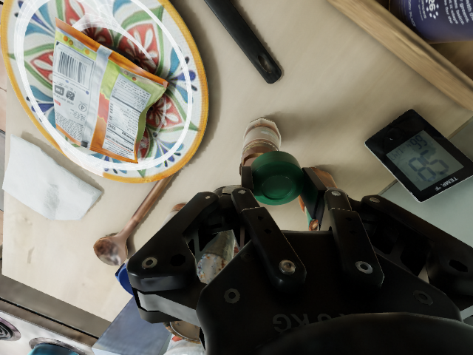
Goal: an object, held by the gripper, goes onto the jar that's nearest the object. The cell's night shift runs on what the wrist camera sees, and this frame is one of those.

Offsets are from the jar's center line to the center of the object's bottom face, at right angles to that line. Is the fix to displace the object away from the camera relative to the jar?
Yes
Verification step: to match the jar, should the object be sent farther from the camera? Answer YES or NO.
YES
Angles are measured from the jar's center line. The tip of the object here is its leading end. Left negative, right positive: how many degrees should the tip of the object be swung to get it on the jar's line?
6°
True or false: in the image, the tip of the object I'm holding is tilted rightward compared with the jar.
False
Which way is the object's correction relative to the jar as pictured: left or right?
Left
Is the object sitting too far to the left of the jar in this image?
No
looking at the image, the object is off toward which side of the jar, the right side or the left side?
the right side
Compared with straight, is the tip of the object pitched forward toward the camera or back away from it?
The tip is pitched forward toward the camera.
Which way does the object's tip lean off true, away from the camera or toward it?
Toward
